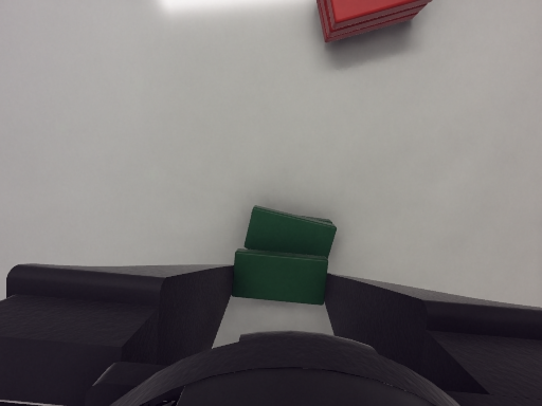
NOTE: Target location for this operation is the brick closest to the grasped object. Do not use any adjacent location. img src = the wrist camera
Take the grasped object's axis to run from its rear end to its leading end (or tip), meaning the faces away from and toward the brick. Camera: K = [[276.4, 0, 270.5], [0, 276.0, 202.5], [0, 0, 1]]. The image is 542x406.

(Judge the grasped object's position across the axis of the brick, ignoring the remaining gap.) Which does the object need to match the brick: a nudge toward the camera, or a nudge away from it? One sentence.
It needs a nudge toward the camera.
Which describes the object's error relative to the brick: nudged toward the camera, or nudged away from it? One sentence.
It's nudged away from the camera.
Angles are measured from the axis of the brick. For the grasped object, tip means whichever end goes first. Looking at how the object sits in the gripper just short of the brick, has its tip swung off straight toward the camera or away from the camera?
Its tip has swung 6.4° away from the camera.
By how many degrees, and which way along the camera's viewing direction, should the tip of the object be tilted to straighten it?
6.4° toward the camera
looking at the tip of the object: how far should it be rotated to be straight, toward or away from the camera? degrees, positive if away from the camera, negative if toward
-6.4°
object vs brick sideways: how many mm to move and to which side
6.5 mm, right
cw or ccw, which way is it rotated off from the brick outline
ccw
